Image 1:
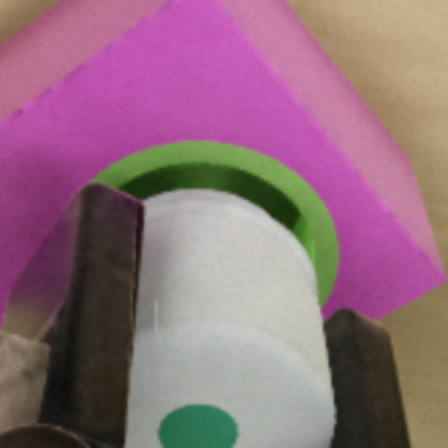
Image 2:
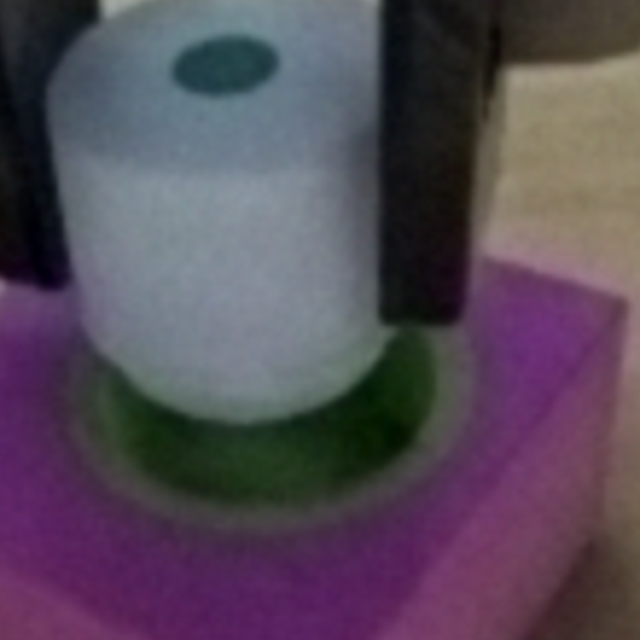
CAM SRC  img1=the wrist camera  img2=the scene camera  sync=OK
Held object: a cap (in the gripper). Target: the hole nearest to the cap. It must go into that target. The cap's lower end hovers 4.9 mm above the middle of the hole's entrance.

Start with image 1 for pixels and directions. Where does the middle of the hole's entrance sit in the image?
(198, 261)
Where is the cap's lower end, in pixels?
(194, 269)
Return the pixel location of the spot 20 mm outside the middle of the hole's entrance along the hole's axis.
(196, 361)
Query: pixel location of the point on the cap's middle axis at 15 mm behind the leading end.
(196, 347)
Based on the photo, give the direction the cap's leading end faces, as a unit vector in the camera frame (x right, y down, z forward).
[-0.02, -0.51, 0.86]
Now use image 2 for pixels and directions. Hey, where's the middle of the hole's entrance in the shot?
(262, 375)
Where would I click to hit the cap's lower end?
(246, 324)
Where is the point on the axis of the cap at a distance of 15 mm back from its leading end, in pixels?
(236, 199)
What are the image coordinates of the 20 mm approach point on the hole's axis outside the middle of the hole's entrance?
(244, 212)
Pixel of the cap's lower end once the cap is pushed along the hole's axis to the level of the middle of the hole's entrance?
(250, 360)
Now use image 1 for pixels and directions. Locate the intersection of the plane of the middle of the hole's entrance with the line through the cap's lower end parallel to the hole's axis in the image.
(195, 247)
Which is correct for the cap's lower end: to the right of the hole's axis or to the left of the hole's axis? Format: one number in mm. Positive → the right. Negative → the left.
-0.4
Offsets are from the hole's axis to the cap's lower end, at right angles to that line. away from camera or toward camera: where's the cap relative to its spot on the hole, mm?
toward camera, 2.3 mm
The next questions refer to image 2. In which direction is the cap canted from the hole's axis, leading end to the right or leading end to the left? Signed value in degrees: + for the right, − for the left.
-1.5
